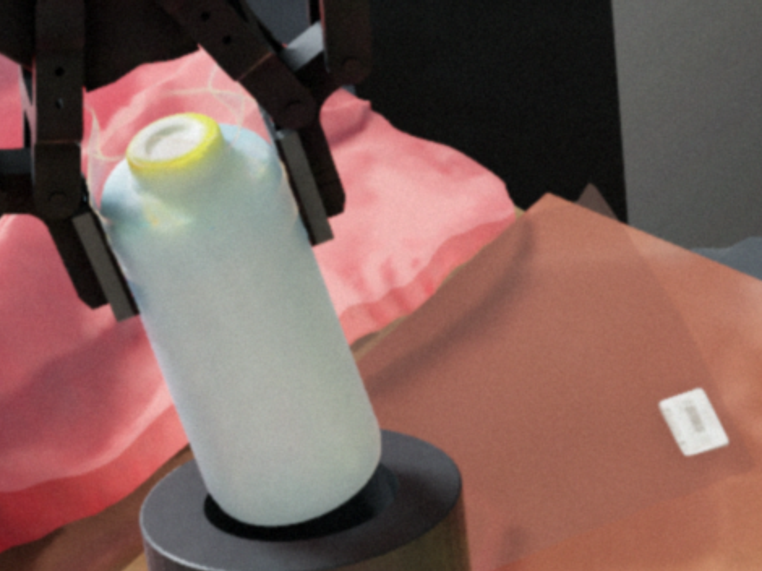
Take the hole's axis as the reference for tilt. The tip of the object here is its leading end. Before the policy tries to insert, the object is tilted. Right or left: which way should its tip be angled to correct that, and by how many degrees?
Left, 10 degrees
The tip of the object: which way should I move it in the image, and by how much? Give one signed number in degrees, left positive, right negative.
10°
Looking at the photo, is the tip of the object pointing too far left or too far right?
It's pointing too far right.
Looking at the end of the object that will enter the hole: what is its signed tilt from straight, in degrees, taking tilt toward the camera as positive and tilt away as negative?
-14°
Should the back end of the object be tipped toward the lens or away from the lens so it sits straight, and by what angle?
Away from the lens, 14°
